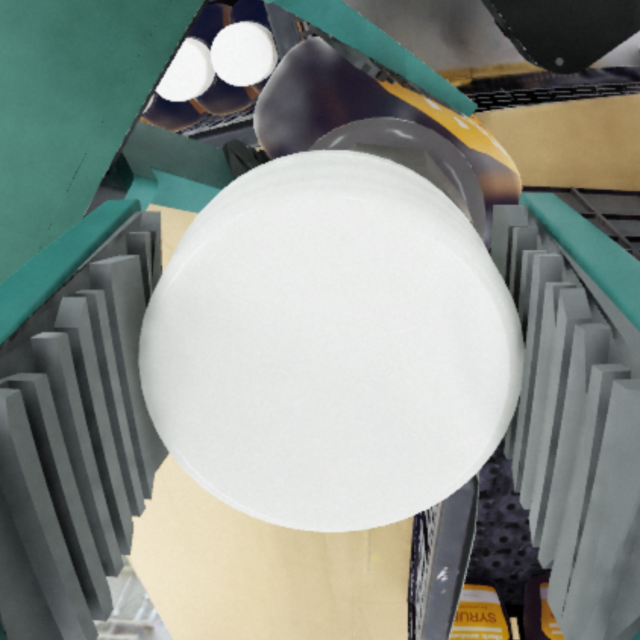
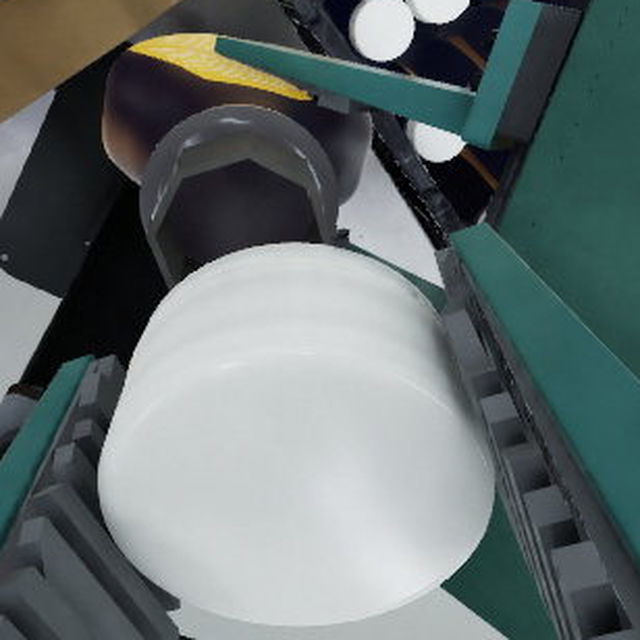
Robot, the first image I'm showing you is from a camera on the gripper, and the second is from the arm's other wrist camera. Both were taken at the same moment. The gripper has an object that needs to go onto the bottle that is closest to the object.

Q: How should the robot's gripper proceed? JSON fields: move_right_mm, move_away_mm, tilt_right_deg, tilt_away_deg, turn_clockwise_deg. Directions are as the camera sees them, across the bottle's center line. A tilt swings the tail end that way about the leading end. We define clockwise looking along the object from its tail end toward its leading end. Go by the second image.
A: {"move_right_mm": -5.5, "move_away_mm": -3.4, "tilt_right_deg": 6, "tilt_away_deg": -3, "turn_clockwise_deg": 0}
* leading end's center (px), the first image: x=331, y=307
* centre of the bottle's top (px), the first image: x=380, y=250
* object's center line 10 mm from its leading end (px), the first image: x=331, y=345
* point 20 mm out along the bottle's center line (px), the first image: x=374, y=297
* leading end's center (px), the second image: x=294, y=380
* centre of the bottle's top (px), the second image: x=240, y=242
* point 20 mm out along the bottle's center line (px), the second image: x=242, y=300
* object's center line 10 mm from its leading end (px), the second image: x=295, y=443
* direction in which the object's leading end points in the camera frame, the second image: [0.02, -0.48, 0.88]
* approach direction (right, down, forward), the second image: [-0.08, -0.43, 0.90]
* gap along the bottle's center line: 35 mm
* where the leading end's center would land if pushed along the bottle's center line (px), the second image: x=274, y=257
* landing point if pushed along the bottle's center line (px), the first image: x=354, y=222

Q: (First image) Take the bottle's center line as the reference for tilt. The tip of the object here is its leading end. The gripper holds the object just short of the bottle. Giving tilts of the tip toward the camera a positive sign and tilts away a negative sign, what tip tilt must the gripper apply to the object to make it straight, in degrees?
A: +2.0°

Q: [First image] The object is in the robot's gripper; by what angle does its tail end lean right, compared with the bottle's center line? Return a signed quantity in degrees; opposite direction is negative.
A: 6.0

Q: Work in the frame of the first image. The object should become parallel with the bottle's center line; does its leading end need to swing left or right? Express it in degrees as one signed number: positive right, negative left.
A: 6.0
